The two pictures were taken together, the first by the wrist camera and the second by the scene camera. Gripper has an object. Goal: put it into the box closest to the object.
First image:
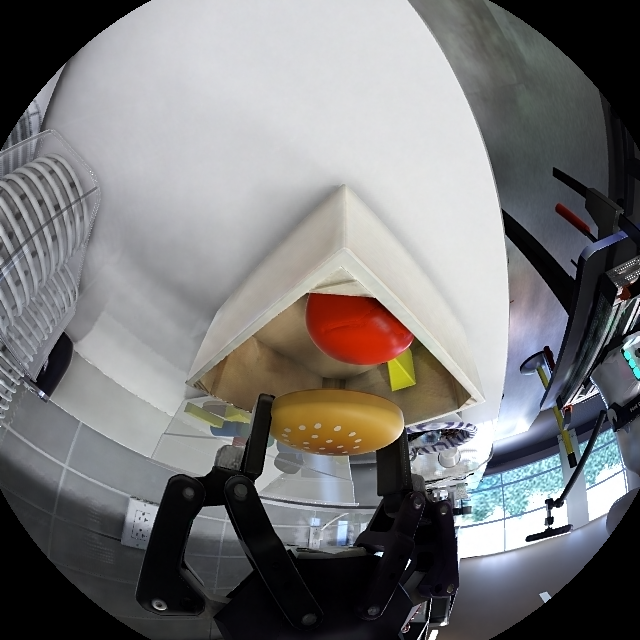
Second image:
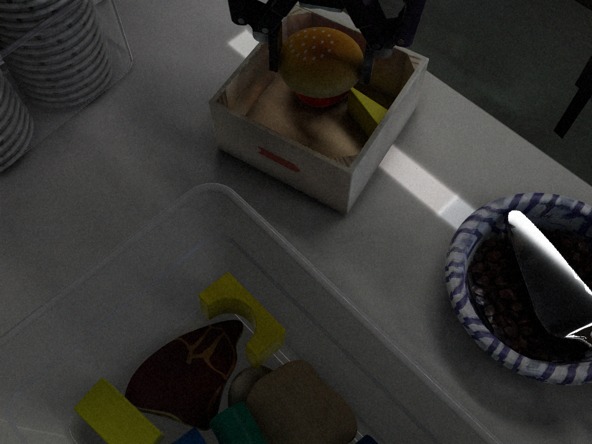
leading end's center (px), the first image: [334, 417]
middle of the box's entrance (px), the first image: [333, 402]
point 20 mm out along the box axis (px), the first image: [330, 437]
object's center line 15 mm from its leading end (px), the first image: [332, 445]
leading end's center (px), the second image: [320, 66]
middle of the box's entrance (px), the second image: [320, 80]
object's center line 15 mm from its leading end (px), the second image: [320, 52]
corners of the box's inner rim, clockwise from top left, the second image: [295, 4], [422, 60], [348, 168], [214, 100]
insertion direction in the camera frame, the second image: [0.01, 0.47, 0.88]
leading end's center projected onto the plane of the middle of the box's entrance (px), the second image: [320, 75]
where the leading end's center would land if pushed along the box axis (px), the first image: [335, 398]
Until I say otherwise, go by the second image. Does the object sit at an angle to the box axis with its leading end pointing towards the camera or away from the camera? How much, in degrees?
towards, 1°
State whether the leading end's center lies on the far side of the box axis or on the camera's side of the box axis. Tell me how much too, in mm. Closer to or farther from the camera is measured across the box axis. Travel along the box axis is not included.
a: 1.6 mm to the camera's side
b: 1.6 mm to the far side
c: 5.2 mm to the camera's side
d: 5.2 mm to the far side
d
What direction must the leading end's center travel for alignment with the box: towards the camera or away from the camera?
towards
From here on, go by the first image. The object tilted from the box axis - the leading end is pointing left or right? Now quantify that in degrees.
left, 1°
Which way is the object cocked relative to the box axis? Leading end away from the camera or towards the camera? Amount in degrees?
away, 1°
